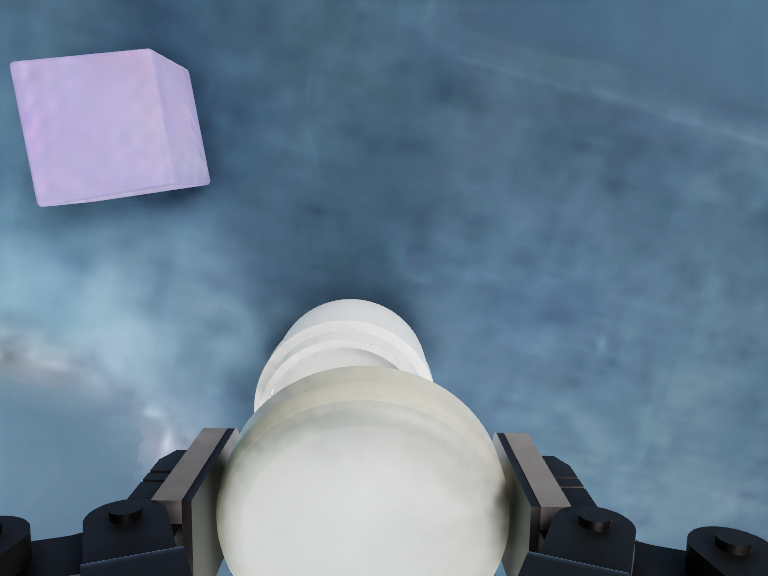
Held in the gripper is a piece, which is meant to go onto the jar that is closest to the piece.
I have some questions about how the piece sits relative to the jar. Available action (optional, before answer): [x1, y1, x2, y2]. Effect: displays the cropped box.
[120, 206, 490, 576]
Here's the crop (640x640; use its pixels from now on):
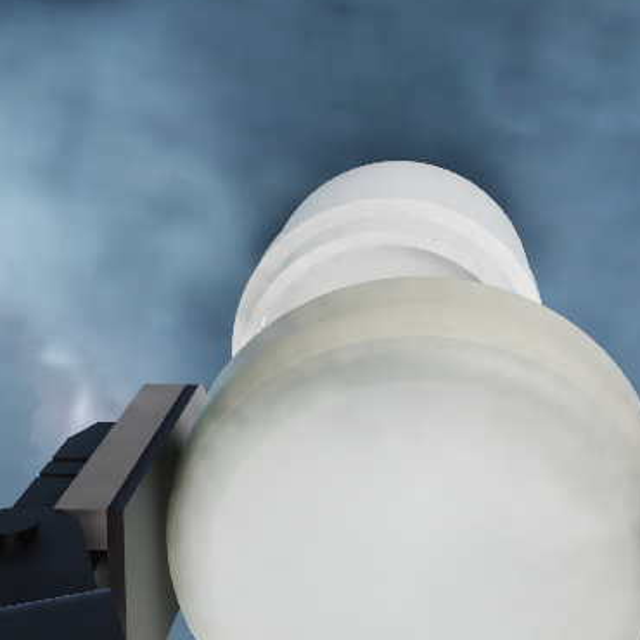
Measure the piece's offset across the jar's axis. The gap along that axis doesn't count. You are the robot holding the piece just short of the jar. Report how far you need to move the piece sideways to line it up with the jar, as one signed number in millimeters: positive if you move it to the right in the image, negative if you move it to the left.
-6.0 mm
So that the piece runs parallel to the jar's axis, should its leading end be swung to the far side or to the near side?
far side
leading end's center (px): x=422, y=494
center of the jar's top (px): x=387, y=377
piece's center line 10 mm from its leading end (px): x=420, y=546
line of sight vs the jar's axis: 20 degrees
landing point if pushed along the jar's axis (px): x=428, y=378
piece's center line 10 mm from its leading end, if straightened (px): x=420, y=536
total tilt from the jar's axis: 7 degrees
